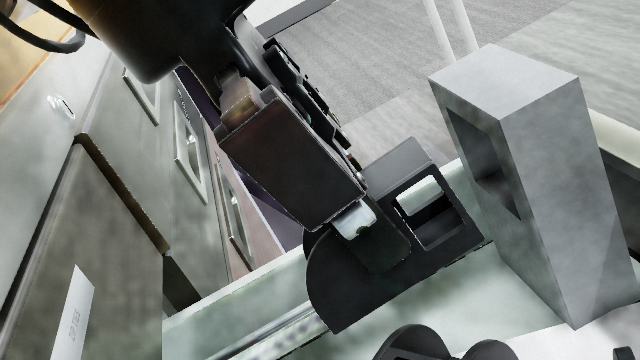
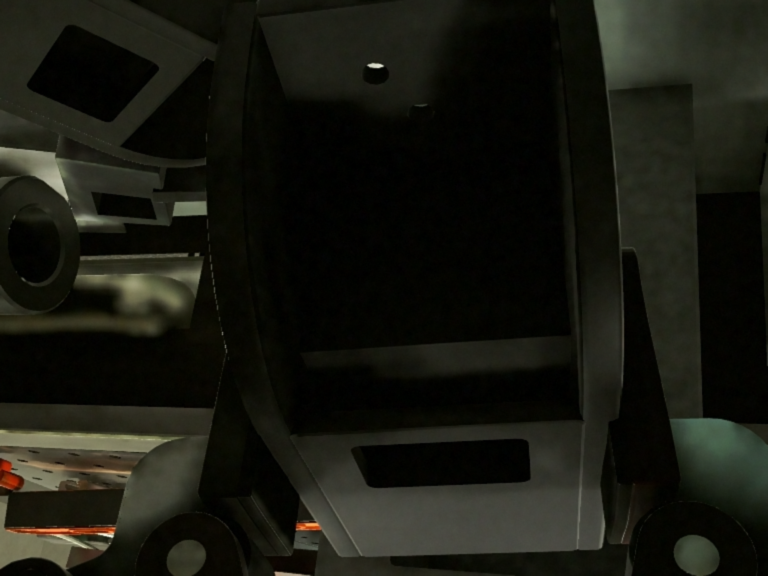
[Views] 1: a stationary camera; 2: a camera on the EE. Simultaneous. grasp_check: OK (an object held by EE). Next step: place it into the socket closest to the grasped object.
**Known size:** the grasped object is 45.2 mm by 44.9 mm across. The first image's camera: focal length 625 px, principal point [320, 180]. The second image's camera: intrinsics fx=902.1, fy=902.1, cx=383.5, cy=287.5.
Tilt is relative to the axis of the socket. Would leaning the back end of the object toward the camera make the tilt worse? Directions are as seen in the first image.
No
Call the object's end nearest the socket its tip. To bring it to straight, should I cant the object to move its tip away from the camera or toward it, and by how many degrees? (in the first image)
Tip away from the camera, 10°
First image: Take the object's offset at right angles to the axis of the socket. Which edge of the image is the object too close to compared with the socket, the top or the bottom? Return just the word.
bottom
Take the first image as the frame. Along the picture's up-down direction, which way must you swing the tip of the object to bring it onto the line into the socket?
Downward
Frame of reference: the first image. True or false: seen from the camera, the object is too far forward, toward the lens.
True
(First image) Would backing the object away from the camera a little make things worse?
No
